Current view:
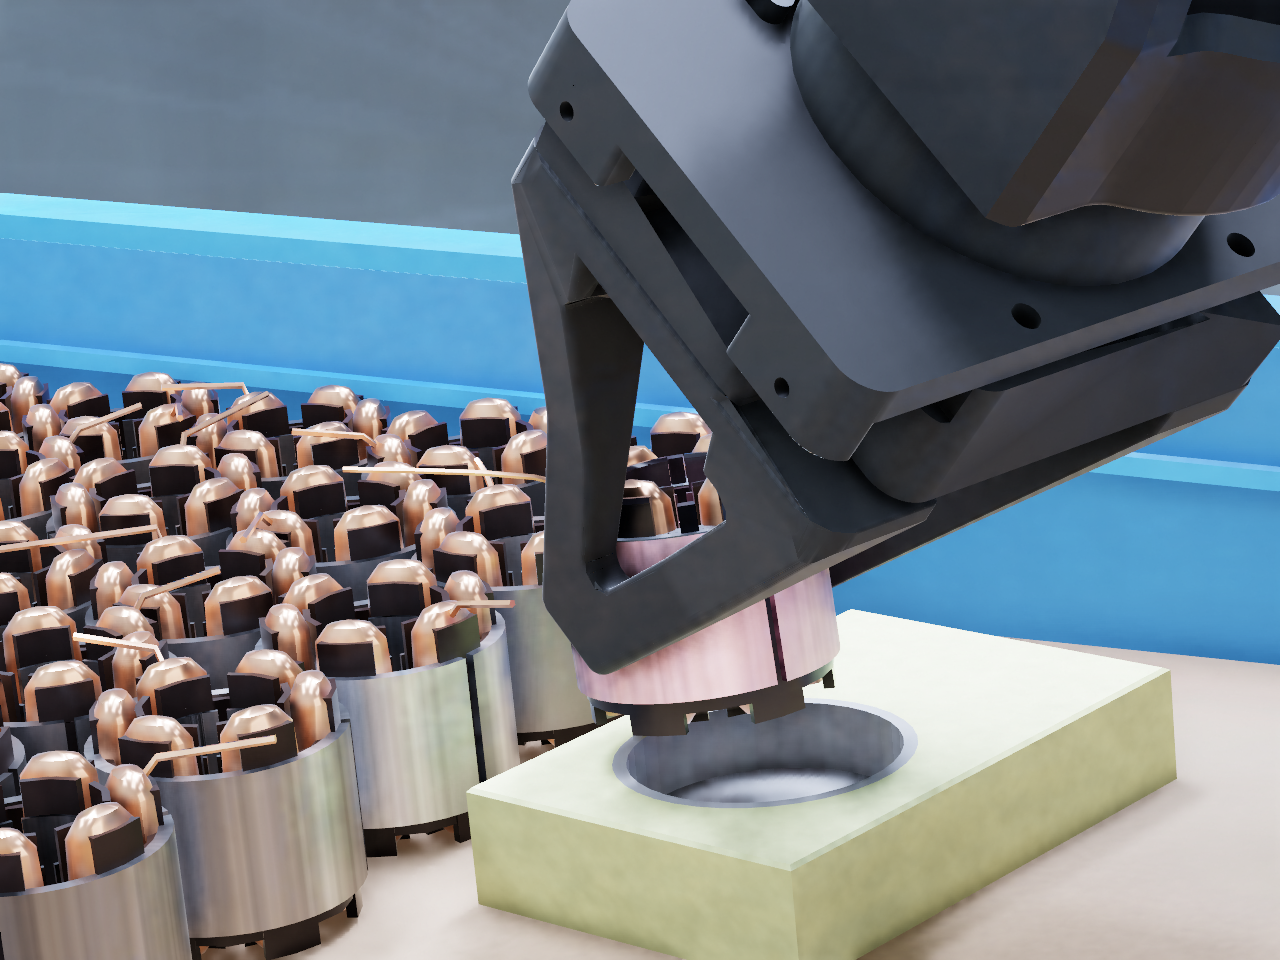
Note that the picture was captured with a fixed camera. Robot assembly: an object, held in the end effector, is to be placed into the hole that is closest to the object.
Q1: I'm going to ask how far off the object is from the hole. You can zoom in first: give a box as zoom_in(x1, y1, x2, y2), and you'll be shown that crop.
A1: zoom_in(430, 280, 1070, 920)
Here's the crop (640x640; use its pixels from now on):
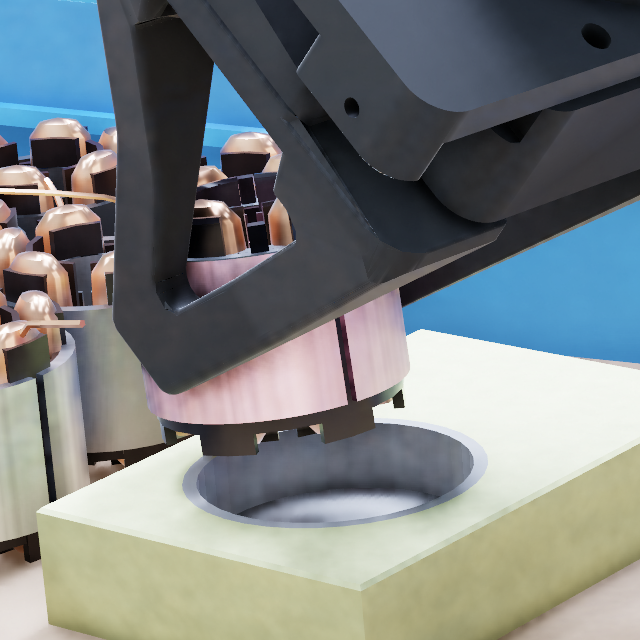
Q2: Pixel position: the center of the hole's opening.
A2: [334, 471]
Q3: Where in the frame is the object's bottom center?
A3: [284, 419]
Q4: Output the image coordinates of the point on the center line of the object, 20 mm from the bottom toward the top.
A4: [263, 282]
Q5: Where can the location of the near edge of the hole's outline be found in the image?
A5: [340, 521]
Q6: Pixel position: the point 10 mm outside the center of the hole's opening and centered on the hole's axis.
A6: [328, 404]
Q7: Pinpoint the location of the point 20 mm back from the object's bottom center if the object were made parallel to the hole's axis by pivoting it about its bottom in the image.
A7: [271, 284]
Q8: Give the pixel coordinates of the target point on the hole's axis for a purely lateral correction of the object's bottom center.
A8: [330, 422]
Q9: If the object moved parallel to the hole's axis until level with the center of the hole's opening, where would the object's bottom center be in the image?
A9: [288, 467]
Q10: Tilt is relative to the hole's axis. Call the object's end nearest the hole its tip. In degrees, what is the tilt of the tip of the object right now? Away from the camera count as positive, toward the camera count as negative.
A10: -5°
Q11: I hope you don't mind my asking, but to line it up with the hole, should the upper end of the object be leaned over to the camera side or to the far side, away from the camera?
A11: Camera side
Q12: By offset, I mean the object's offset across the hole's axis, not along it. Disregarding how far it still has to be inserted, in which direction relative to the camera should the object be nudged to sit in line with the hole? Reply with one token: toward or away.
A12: toward
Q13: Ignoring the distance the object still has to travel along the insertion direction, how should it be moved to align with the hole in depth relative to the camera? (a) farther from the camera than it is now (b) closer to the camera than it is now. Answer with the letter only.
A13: b
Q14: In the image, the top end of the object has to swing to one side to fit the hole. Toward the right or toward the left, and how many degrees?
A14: Toward the right, 3°
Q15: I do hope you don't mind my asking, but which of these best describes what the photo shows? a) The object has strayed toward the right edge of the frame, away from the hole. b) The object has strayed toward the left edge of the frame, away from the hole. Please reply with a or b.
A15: b
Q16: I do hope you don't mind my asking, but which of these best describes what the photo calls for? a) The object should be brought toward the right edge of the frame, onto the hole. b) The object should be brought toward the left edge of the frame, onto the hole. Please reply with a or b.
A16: a
